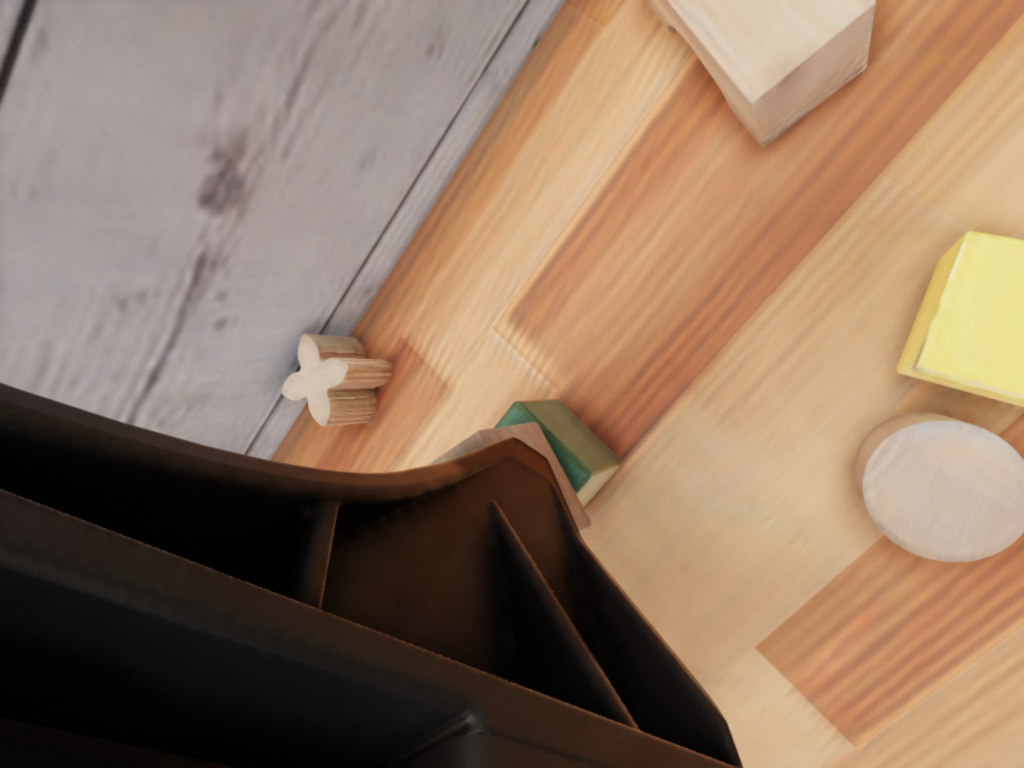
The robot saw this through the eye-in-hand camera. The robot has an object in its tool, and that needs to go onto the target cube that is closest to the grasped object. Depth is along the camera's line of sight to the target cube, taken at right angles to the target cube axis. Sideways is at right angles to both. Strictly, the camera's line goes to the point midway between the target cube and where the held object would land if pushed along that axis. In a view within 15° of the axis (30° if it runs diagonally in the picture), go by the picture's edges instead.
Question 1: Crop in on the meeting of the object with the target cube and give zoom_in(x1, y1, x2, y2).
zoom_in(400, 310, 780, 690)
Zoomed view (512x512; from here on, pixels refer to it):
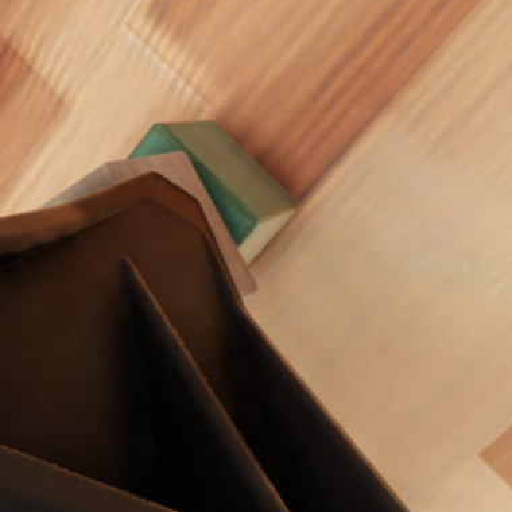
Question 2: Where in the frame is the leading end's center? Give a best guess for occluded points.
(162, 252)
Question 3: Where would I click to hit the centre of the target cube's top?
(162, 220)
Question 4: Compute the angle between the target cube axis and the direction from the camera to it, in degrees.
28°
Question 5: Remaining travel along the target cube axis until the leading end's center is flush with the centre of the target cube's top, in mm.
5.6 mm
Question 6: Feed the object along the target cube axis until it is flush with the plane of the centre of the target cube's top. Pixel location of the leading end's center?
(174, 247)
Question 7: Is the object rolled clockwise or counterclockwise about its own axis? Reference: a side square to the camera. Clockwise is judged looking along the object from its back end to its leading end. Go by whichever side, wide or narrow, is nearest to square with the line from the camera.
Counterclockwise
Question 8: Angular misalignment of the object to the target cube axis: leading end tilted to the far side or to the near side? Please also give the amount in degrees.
Near side, 1°
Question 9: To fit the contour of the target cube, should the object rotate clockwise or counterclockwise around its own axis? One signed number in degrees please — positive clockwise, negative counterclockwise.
-17
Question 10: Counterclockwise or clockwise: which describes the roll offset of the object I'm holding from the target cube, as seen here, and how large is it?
Clockwise, 17°.
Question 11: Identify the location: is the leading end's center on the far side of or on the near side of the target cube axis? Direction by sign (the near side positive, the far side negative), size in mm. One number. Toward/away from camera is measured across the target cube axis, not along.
0.5
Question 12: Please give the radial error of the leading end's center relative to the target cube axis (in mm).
5.9 mm
